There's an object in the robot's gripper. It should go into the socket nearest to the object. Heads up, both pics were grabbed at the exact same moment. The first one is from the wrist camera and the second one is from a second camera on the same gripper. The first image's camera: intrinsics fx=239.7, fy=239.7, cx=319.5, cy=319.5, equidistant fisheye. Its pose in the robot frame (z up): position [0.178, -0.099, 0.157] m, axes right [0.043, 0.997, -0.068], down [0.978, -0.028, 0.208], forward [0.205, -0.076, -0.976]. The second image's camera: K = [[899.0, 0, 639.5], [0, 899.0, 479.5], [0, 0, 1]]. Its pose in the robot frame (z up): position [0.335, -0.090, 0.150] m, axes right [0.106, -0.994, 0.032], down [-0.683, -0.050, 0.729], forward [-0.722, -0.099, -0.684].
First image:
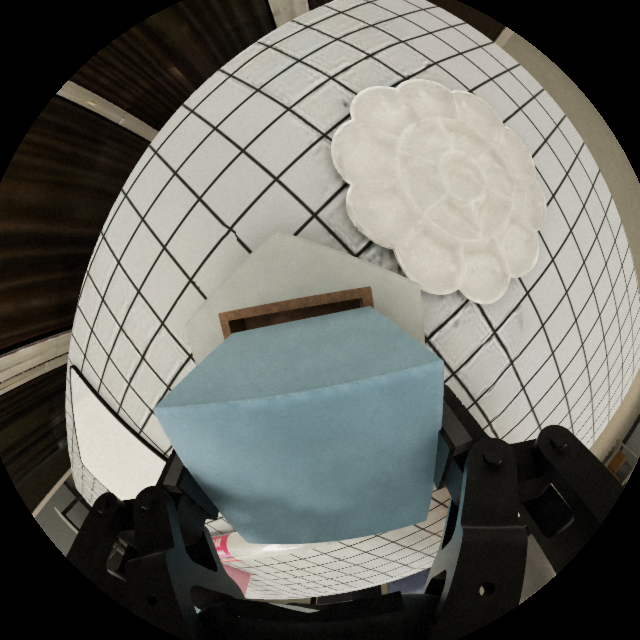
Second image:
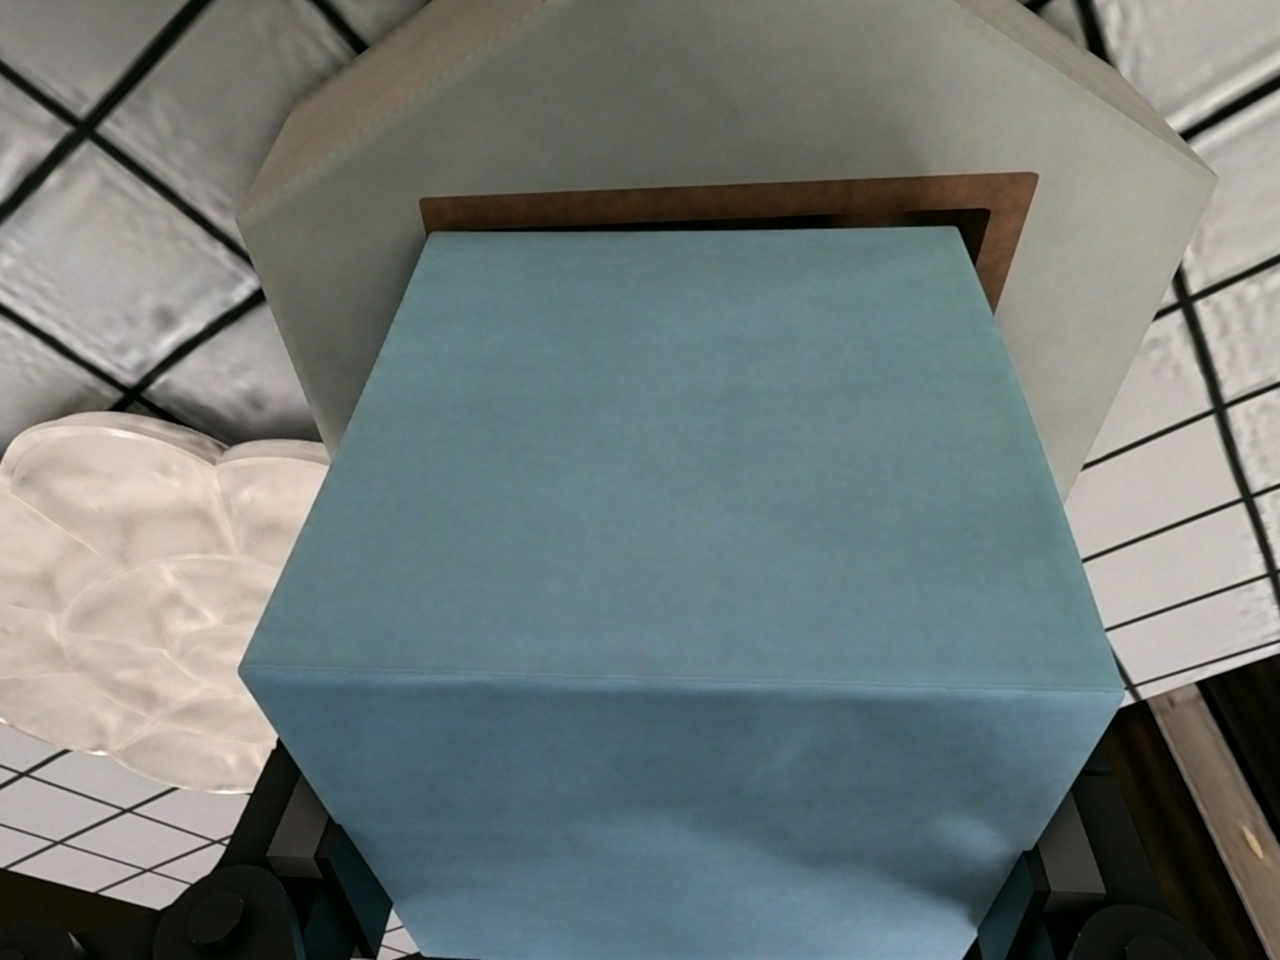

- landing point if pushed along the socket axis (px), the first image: (314, 378)
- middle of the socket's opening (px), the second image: (718, 412)
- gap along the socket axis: 5.7 mm
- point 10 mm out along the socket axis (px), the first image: (302, 382)
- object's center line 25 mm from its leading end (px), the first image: (314, 409)

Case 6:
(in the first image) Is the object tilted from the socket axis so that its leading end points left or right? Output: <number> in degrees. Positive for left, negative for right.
5.9

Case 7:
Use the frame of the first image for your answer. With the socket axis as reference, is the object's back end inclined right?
yes
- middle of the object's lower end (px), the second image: (689, 423)
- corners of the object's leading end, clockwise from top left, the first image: (231, 332), (371, 305), (384, 420), (268, 440)
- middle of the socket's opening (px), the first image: (304, 374)
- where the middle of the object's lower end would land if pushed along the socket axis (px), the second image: (687, 400)

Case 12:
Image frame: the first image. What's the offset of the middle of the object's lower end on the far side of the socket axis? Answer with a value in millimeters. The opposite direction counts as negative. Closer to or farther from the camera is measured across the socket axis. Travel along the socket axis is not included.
0.7

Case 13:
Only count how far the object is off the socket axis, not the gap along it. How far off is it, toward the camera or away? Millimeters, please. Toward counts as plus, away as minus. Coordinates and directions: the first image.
-0.7 mm

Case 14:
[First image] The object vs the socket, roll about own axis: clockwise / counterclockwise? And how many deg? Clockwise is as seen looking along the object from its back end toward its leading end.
0.8° counterclockwise
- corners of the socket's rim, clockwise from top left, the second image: (462, 229), (992, 207), (897, 540), (525, 556)

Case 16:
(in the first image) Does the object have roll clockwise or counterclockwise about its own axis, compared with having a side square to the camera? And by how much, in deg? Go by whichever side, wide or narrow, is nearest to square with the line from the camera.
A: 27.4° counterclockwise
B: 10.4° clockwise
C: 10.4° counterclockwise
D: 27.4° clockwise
C
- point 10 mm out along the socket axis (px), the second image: (723, 453)
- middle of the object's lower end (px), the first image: (314, 383)
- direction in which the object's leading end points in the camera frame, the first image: [-0.03, -0.22, 0.97]
